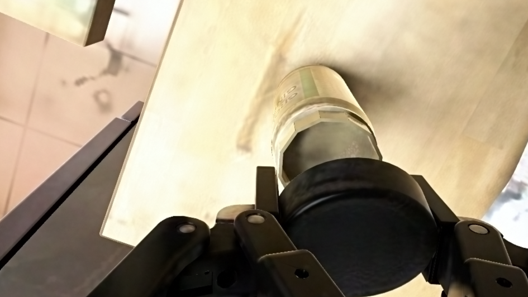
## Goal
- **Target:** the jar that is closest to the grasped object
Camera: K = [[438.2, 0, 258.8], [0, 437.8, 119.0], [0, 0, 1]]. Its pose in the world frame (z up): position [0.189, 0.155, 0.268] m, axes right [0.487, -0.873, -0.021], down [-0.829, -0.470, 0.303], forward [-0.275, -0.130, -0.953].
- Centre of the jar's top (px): (329, 167)
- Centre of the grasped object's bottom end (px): (348, 214)
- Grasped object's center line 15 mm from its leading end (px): (355, 250)
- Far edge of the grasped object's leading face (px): (365, 261)
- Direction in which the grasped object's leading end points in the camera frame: [0.02, -0.54, 0.84]
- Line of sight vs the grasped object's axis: 45°
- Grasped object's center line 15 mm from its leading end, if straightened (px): (357, 240)
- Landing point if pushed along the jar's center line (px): (332, 167)
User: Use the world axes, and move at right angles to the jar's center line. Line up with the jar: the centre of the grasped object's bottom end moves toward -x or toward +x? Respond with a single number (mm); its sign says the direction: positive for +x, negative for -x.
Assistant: -1
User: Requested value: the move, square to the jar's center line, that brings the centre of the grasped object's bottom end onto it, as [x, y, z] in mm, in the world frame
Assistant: [-0.7, 0.9, 0.0]
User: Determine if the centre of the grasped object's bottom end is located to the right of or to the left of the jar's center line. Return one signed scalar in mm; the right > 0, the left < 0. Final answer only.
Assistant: 1
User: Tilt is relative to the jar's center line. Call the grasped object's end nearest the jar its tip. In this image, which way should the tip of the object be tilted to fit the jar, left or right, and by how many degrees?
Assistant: Left, 5 degrees
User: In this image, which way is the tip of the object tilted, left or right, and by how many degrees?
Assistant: Right, 5 degrees
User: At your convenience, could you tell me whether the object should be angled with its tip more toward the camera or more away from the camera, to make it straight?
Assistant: Away
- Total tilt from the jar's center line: 15°
